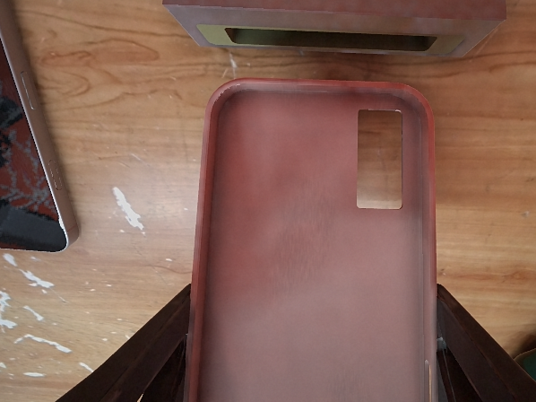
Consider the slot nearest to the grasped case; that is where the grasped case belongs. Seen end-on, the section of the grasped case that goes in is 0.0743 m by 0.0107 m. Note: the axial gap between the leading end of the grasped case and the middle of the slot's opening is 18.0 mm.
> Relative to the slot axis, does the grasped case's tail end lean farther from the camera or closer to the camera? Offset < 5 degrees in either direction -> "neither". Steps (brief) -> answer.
If it were straight, the grasped case would be seen about 70° from end-on
It's seen about 71° from end-on
Its tail end leans 71 - 70 = 1° farther from the camera, so its leading end points closer to the camera
So: neither
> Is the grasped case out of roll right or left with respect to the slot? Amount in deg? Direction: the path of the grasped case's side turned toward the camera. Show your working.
Across its leading end, its midline runs from (233, 80) to (407, 86)
Matched to the slot, that would run from (233, 80) to (408, 86)
So it's rolled about 0°
So: 0 degrees
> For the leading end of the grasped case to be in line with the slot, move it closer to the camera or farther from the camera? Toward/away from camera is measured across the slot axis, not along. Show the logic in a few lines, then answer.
Leading end at (321, 83), slot at (330, 40)
Gap along the axis ≈ 18.0 mm
Pushed straight in, it lands at (322, 34)
Its miss has a component of 5.3 px closer to the camera
Scale that way ≈ 1.42 px/mm
Offset = 5.3 / 1.42 = 3.7 mm
So: farther
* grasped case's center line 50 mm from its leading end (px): (316, 232)
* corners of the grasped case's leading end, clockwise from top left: (228, 75), (413, 81), (403, 91), (237, 85)
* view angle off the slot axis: 62 degrees
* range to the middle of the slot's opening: 10.9 cm
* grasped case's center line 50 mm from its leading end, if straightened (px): (314, 233)
